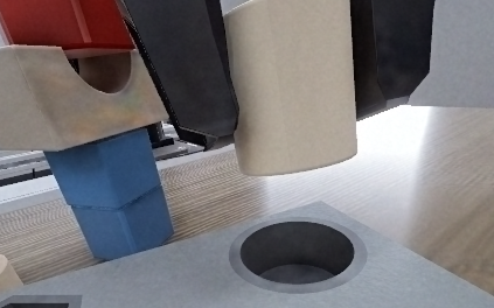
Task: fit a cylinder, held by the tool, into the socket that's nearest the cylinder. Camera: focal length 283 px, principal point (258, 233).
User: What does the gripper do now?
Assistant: Tilt the cylinder's rear end 7° right and 8° to the near side, pivoting on its leading end. Then slide it straight in.
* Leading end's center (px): (296, 162)
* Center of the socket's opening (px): (295, 247)
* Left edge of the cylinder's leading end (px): (241, 172)
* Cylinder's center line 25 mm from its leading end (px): (281, 45)
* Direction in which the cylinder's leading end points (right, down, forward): [0.18, 0.91, 0.36]
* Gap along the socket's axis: 24.7 mm
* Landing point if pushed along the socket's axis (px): (298, 246)
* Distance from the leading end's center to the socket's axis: 0.8 mm
